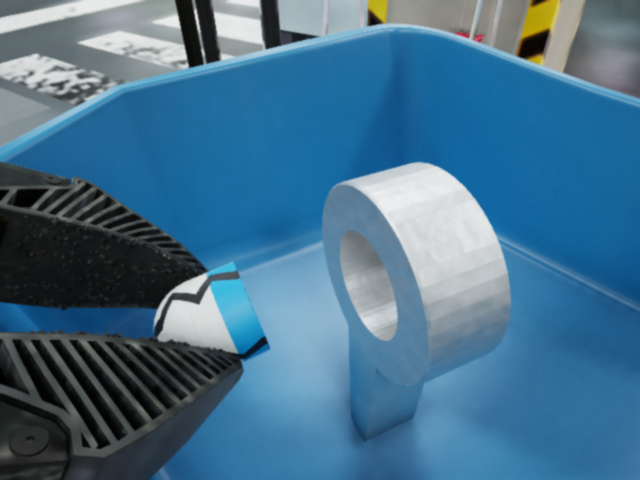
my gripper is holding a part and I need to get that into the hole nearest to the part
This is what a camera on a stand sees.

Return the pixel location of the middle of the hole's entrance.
[365, 285]
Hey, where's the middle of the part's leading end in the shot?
[251, 305]
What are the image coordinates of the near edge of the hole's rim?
[389, 278]
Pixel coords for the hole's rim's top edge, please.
[346, 231]
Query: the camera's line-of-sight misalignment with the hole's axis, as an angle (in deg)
68.2 degrees
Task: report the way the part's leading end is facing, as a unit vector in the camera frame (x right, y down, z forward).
[0.90, -0.39, 0.20]
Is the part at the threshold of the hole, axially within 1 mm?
No
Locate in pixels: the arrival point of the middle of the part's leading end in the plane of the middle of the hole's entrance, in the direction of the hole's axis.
[347, 272]
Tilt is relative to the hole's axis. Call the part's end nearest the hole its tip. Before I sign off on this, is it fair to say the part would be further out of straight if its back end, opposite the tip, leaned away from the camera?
Yes
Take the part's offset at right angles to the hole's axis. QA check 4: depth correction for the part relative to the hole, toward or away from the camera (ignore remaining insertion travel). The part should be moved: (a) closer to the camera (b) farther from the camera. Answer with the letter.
a
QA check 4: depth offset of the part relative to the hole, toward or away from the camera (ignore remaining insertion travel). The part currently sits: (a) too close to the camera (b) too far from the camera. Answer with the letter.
b
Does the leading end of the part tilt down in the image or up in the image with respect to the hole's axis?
Up
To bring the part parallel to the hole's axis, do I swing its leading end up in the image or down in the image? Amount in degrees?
Down, 5.0 degrees
